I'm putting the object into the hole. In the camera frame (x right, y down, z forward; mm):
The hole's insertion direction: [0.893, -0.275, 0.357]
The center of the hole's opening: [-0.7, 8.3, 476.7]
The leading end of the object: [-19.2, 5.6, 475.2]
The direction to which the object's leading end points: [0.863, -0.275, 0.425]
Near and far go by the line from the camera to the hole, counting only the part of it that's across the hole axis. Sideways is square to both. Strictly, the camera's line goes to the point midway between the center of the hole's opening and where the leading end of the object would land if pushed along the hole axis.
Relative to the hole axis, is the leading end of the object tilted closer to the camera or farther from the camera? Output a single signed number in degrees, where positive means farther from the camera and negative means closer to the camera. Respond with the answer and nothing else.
4.2

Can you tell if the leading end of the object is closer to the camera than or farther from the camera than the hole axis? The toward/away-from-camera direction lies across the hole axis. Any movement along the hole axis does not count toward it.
Farther

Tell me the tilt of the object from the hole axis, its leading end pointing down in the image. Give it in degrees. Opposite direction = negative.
-0.6

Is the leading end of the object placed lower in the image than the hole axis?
No
